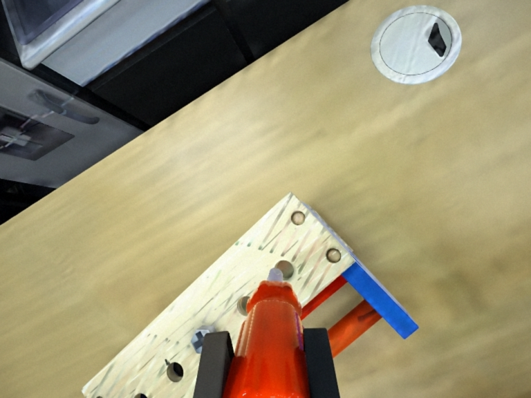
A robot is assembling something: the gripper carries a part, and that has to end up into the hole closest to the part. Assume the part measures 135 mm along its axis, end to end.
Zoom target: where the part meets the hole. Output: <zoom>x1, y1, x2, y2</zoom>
<zoom>230, 220, 330, 320</zoom>
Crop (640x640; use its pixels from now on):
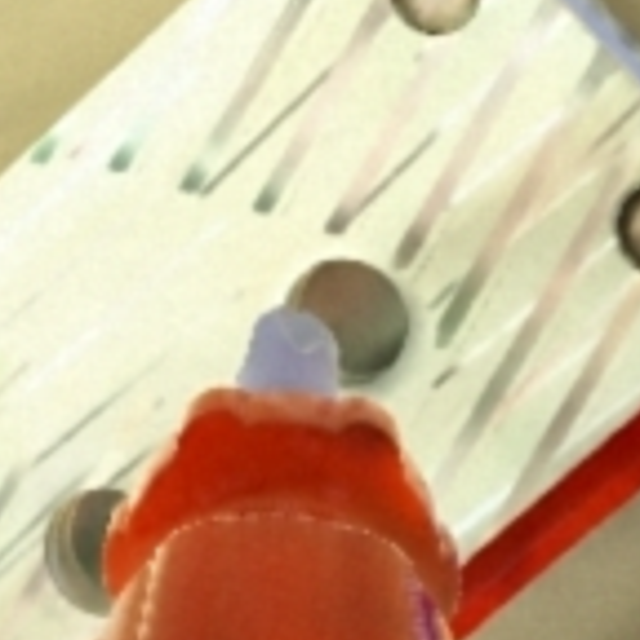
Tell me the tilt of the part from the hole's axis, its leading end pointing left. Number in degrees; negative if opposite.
13
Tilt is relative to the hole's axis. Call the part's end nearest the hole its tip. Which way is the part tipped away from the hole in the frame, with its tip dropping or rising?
rising
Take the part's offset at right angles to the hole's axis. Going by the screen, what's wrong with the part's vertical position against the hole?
It's high
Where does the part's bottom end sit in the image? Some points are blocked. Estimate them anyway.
(288, 326)
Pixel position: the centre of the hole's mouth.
(343, 321)
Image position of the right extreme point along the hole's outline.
(406, 323)
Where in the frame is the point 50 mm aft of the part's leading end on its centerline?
(284, 511)
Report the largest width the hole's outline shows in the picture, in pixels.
129 px
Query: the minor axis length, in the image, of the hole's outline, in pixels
122 px
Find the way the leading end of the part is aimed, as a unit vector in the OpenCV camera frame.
[0.04, -0.05, 1.00]
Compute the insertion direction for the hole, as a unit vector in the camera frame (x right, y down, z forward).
[0.26, 0.11, 0.96]
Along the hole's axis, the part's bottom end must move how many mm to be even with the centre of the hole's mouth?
Can't tell exactly from nearly end-on: about 8 to 32 mm. A look from the side would help.
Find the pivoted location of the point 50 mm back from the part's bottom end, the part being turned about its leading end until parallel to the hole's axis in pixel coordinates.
(143, 400)
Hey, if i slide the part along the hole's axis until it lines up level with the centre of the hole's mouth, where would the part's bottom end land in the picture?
(341, 298)
